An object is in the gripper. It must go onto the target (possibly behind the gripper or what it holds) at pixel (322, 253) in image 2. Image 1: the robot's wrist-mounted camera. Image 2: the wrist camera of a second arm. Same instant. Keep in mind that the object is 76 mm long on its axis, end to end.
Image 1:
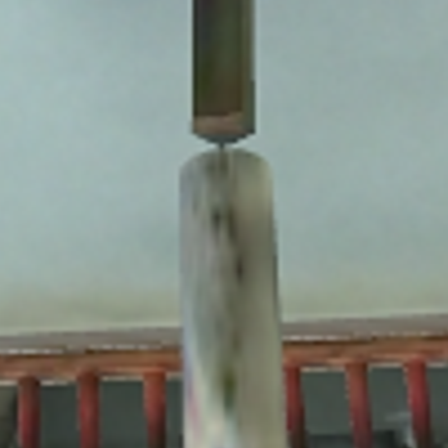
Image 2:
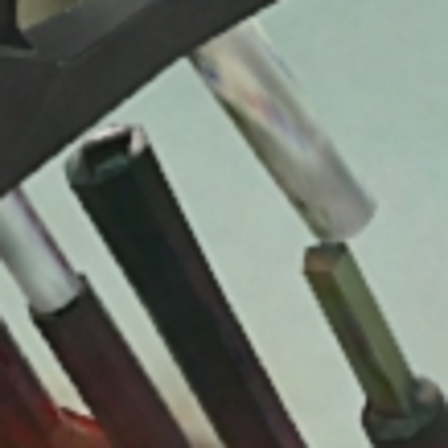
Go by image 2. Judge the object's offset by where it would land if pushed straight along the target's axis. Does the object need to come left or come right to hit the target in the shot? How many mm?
Left, 6.1 mm
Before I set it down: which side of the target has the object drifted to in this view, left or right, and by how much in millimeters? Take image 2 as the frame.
Right, 6.1 millimeters
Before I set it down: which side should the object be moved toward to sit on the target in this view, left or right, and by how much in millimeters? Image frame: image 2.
Left, 6.1 millimeters
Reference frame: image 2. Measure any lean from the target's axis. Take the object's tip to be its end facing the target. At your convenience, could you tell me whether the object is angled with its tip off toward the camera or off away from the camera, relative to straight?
Away
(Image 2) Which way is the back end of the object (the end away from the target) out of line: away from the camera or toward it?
Toward it
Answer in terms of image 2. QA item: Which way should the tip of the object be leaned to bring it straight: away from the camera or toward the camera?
The tip should be leaned 4° toward the camera.
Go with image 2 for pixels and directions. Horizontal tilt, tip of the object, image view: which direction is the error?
Right
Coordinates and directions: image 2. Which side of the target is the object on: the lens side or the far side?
the far side
